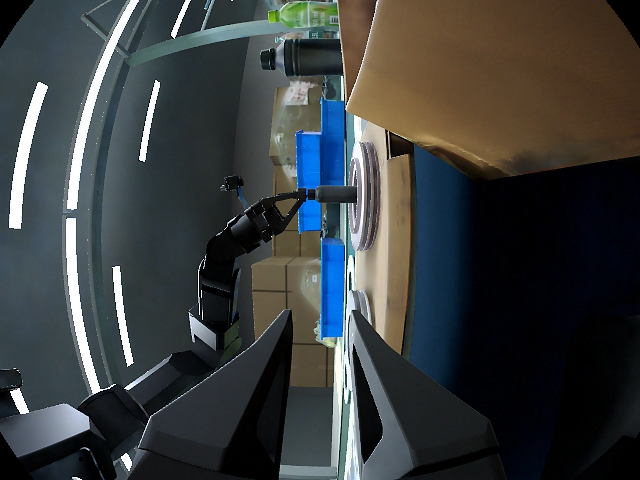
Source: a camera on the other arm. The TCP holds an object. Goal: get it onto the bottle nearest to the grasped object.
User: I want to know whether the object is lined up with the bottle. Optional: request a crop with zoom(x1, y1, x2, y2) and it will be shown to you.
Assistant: zoom(250, 150, 350, 250)
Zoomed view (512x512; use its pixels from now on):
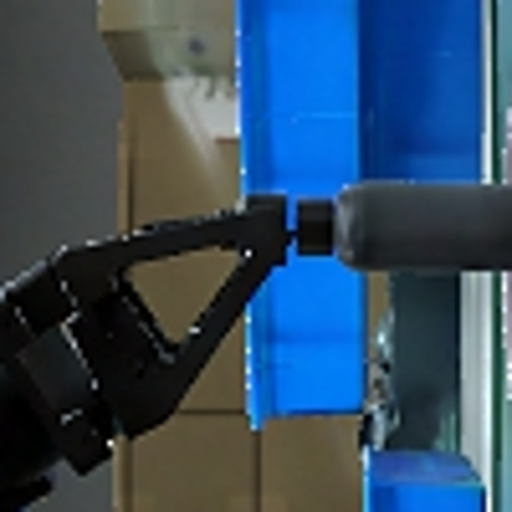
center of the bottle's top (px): [295, 226]
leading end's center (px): [287, 230]
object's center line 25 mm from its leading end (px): [217, 228]
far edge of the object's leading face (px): [286, 230]
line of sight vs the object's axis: 88°
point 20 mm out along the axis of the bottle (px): [238, 226]
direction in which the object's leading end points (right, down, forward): [1.00, 0.02, 0.09]
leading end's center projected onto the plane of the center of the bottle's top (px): [296, 230]
